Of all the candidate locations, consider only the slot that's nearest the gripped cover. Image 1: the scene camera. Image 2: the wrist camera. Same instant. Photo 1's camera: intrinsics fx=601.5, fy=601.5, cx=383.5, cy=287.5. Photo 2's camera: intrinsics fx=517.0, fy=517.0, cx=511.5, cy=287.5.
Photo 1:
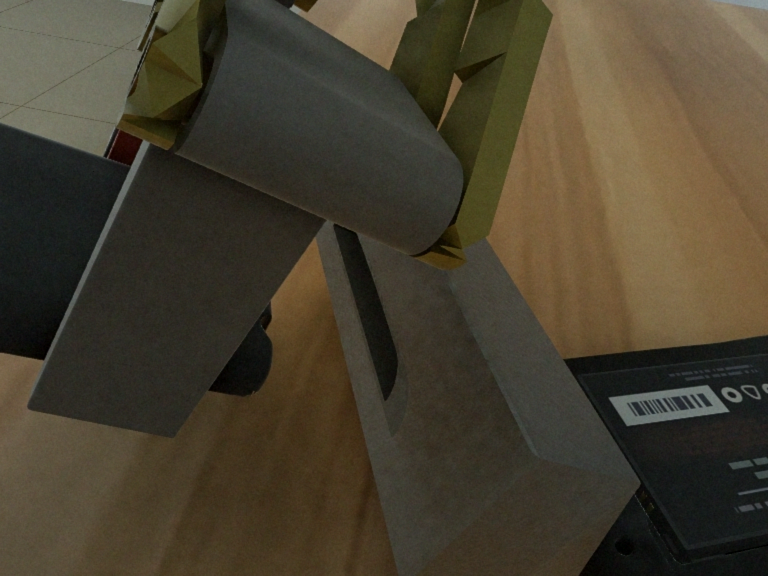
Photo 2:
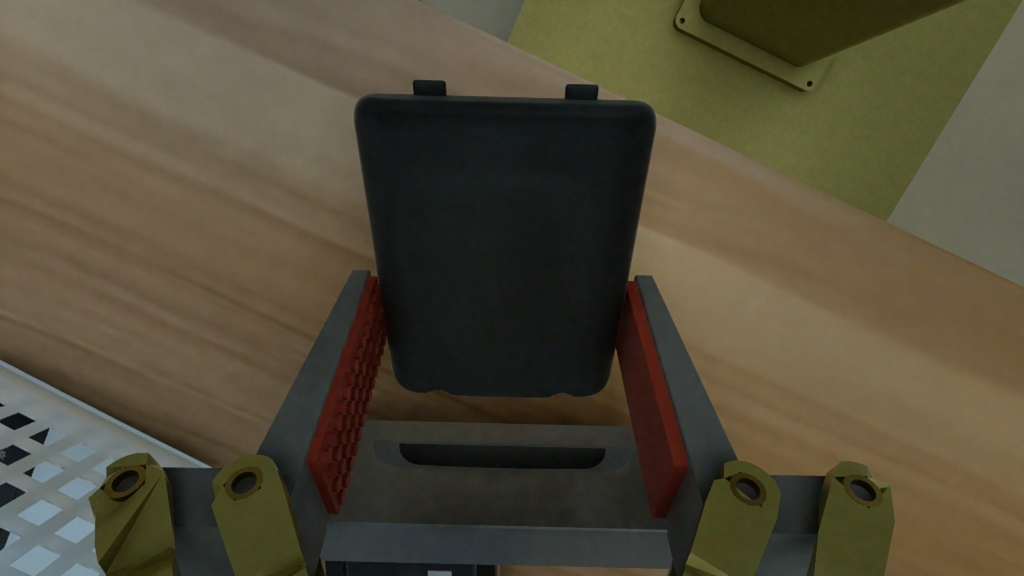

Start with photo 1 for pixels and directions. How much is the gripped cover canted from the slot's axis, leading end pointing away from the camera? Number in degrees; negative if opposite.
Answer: -2
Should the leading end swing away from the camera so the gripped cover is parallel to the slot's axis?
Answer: Yes
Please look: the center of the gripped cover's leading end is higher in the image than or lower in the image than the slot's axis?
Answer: Lower
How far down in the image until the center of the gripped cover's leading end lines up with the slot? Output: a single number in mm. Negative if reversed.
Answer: -7
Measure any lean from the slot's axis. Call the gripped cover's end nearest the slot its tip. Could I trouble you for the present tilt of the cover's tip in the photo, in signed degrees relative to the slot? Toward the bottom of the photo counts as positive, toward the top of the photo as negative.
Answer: -3°
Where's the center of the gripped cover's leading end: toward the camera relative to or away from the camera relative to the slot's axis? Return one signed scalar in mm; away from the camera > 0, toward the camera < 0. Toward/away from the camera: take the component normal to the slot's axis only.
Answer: 3
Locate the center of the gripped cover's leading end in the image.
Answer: [267, 285]
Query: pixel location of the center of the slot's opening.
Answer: [362, 286]
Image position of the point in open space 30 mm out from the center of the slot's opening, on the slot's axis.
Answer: [248, 244]
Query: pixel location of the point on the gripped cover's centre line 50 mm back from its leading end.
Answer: [22, 216]
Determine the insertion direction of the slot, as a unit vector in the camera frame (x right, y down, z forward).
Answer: [0.82, 0.31, 0.49]
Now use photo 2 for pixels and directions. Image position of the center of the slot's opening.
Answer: [502, 456]
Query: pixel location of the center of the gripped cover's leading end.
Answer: [500, 393]
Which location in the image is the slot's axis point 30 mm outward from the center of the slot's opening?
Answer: [503, 396]
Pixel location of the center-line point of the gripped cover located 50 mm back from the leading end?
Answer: [502, 253]
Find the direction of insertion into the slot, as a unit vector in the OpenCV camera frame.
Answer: [-0.02, 0.78, 0.63]
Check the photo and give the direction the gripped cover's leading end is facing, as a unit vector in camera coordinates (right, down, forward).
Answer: [-0.02, 0.82, 0.58]
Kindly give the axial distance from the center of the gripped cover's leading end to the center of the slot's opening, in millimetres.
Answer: 22 mm
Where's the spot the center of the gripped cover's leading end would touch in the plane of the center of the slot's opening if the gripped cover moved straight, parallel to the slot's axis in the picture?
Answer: [500, 435]
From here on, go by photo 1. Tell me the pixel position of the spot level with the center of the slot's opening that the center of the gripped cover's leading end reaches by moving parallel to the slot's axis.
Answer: [347, 312]
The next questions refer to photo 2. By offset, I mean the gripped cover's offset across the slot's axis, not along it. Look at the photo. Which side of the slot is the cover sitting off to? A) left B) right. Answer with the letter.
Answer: A
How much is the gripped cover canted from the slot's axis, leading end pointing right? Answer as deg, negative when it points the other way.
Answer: 0
